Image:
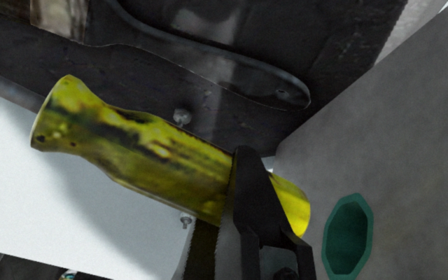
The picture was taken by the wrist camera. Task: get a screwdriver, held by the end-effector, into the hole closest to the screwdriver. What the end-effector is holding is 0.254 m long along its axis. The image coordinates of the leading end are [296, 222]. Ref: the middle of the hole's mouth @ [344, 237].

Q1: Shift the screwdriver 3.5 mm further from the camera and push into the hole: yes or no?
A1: No. Swing the screwdriver's rear end 7.6° toward the bottom of the picture and 7.7° further from the camera, pivoting on its leading end. Then make that move, and guide it straight in.
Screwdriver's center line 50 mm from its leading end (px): [163, 160]
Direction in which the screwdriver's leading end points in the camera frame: [0.86, 0.44, 0.26]
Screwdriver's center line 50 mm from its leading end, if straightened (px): [153, 181]
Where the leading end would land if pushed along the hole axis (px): [350, 238]
